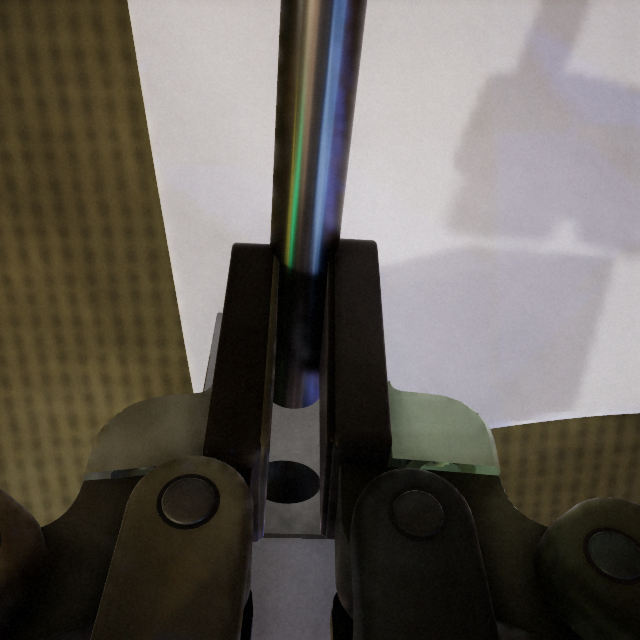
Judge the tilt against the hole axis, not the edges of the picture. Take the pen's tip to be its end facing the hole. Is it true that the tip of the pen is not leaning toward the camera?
Yes
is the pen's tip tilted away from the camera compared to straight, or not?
yes
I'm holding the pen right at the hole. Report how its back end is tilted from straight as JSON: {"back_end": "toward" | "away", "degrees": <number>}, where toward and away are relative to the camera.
{"back_end": "toward", "degrees": 15}
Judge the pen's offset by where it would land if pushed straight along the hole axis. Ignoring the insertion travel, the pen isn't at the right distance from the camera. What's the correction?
Bring it closer to the camera.
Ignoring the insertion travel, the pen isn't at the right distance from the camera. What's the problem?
It's too far from the camera.
